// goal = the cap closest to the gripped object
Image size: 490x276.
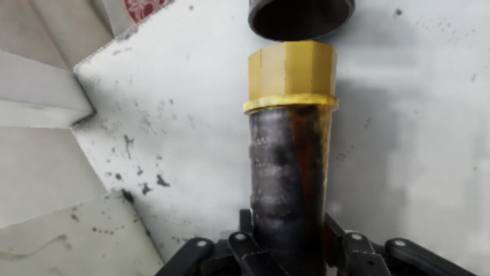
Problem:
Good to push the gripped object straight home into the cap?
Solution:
Not yet. Move the gripped object 3.6 mm right and 0.9 mm to the far side. Then push it straight in.

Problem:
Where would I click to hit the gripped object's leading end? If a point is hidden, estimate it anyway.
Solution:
x=290, y=59

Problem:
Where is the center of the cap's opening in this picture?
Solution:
x=298, y=21

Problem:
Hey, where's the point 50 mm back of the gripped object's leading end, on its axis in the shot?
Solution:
x=288, y=156

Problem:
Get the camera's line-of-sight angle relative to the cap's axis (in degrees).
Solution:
66.6°

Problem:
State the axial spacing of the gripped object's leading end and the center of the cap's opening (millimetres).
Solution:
17.6 mm

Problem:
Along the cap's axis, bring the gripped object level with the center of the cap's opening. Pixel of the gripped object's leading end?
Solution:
x=291, y=20
